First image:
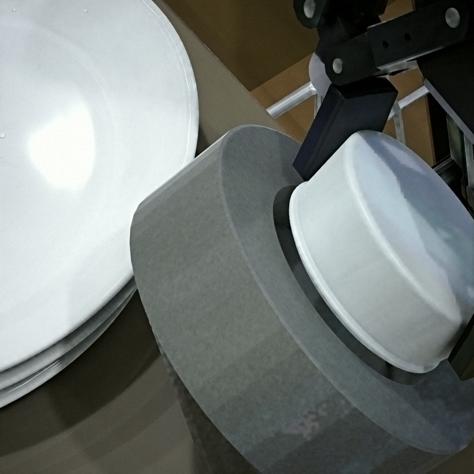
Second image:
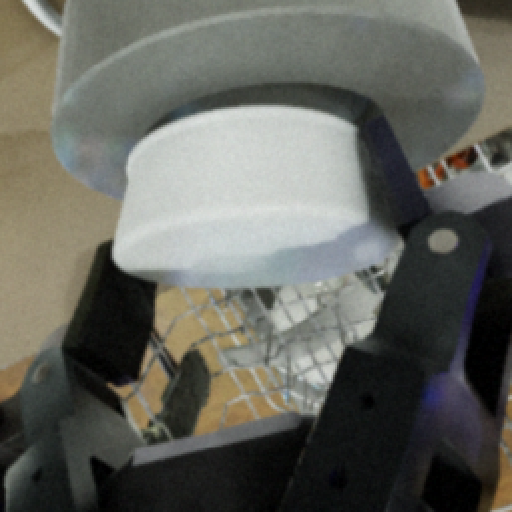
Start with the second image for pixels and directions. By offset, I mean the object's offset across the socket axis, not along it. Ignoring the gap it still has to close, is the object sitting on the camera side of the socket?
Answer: Yes
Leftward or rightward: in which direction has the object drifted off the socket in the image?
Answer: Leftward
